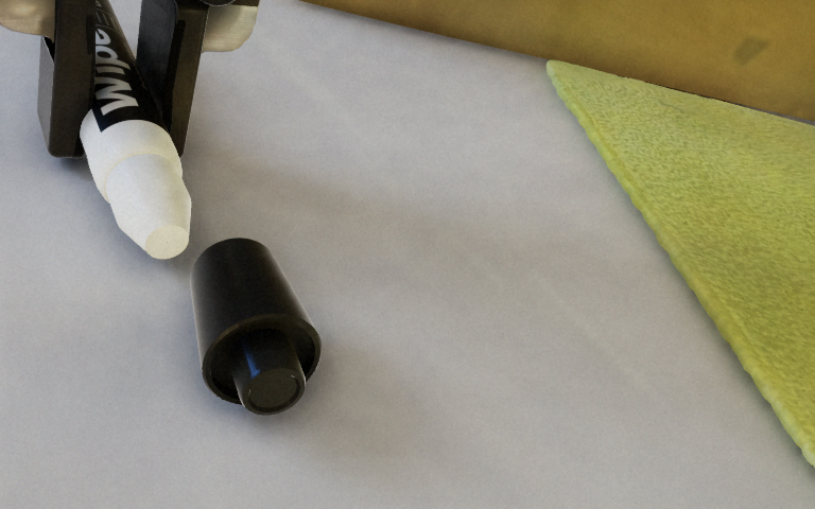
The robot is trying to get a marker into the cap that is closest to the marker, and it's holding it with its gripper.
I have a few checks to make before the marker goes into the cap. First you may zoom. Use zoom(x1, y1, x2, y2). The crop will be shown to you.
zoom(20, 50, 400, 430)
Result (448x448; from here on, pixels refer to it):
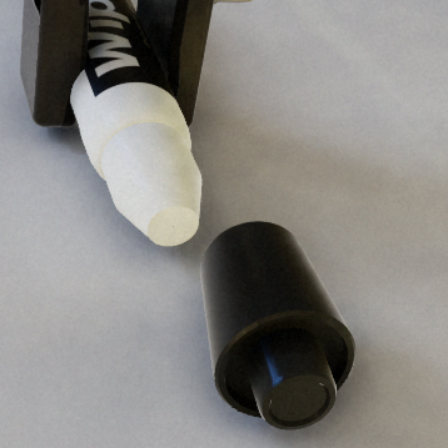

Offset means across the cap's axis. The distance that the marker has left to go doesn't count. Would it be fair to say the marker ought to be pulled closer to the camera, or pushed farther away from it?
pushed

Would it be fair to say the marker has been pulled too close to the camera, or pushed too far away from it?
pulled

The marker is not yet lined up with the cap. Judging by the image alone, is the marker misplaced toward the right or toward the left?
Toward the left

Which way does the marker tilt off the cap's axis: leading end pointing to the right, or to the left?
Right

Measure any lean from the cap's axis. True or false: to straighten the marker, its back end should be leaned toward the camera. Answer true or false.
false

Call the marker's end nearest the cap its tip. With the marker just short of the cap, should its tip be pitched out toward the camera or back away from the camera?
Out toward the camera

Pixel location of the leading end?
(173, 226)

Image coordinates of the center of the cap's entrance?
(251, 263)

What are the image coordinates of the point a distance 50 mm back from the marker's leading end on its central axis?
(106, 61)

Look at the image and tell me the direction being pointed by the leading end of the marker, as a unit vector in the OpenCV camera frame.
[0.43, 0.63, -0.65]

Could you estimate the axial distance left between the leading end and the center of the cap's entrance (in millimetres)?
13.2 mm

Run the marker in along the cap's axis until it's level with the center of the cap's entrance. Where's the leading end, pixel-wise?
(186, 277)

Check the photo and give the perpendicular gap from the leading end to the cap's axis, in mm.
9.7 mm
